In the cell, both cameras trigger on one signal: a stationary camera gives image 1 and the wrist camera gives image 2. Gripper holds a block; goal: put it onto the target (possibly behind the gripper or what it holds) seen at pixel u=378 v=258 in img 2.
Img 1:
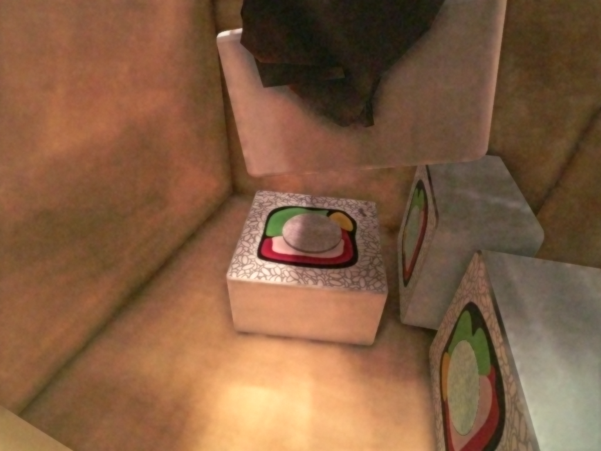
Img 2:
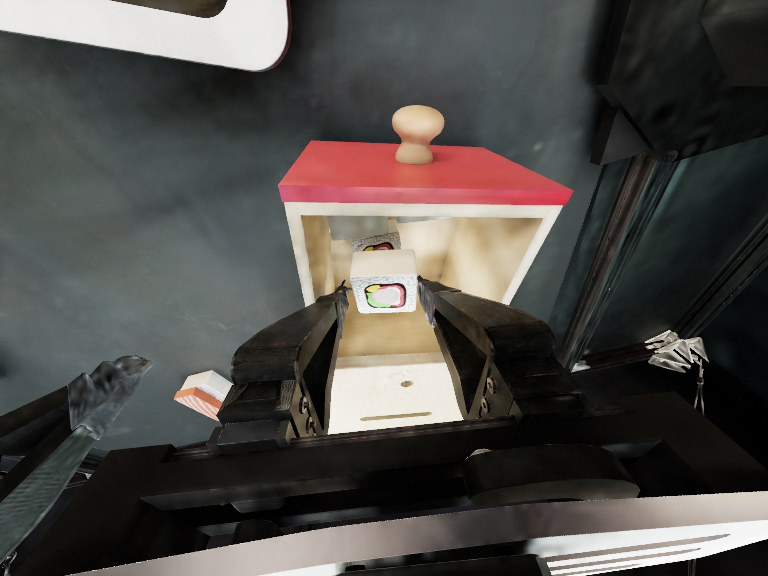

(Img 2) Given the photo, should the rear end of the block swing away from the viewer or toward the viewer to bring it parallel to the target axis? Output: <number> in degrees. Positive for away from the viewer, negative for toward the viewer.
-12

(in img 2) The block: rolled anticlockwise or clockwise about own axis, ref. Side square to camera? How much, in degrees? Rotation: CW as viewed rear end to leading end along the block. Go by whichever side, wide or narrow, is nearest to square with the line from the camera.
4° anticlockwise

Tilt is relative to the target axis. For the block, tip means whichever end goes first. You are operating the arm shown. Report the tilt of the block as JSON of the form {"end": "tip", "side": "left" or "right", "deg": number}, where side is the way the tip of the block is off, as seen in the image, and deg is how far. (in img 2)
{"end": "tip", "side": "right", "deg": 7}

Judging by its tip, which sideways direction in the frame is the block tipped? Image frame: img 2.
Right

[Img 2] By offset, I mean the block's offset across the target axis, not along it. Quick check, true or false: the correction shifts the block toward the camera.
False

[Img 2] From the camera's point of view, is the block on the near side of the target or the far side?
The near side.

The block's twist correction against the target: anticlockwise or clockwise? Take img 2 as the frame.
The twist correction is anticlockwise.

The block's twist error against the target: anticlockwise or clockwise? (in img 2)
The twist error is clockwise.
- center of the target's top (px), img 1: (311, 230)
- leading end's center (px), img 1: (361, 141)
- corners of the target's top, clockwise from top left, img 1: (256, 188), (375, 196), (390, 290), (224, 275)
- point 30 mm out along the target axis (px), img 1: (319, 117)
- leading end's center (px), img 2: (385, 269)
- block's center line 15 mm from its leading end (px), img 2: (385, 287)
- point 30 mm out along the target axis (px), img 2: (382, 283)
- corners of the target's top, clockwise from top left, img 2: (348, 243), (398, 232), (405, 271), (361, 281)
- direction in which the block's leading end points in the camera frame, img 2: [0.00, -0.81, 0.59]
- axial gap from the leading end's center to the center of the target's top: 27.3 mm
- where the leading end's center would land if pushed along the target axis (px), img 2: (381, 247)
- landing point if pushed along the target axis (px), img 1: (346, 242)

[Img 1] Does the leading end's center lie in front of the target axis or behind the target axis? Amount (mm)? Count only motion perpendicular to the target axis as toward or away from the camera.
3.4 mm in front
